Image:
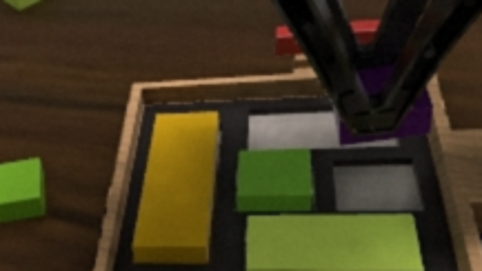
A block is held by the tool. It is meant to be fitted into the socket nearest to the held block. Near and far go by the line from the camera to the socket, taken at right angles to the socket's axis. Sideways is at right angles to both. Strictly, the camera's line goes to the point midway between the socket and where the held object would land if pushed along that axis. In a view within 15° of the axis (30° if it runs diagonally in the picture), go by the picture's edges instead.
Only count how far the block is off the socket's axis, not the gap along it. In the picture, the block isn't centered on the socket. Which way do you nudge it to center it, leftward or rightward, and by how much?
Rightward, 3.6 mm
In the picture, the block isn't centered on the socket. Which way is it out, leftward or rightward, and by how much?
Leftward, 3.6 mm
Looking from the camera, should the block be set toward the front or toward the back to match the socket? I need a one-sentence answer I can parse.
It should be set toward the back.
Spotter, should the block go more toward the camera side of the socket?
No
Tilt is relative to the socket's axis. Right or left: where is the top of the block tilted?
left
